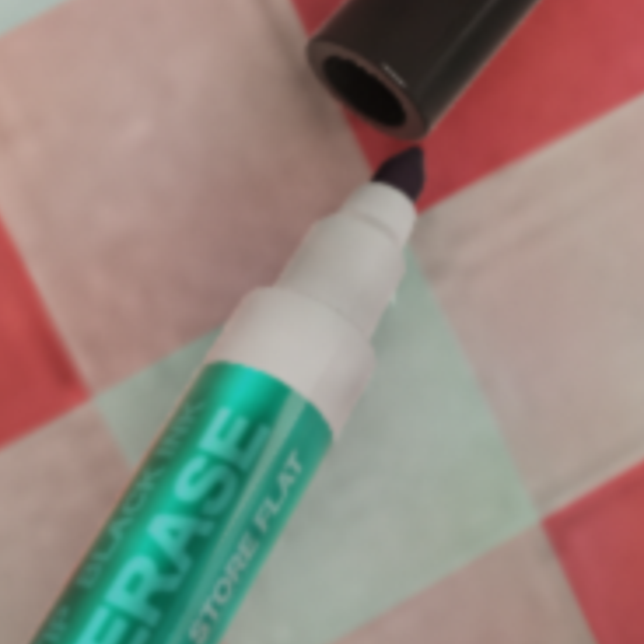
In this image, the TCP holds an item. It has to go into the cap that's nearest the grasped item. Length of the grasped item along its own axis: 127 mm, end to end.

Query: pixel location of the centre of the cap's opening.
[363, 91]
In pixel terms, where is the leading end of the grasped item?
[417, 149]
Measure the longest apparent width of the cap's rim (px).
102 px
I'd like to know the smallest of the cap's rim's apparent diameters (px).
36 px
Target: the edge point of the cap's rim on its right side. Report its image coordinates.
[403, 124]
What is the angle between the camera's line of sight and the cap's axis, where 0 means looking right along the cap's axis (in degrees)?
70.3°
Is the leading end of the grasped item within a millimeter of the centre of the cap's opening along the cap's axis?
Yes
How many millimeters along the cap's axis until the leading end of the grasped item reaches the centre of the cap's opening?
0.9 mm
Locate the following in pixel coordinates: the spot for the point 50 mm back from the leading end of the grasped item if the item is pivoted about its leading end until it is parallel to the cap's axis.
[111, 498]
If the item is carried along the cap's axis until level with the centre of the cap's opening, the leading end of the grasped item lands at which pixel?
[423, 143]
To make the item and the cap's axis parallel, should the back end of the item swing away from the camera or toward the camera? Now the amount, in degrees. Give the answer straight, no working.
Away, 19.7°
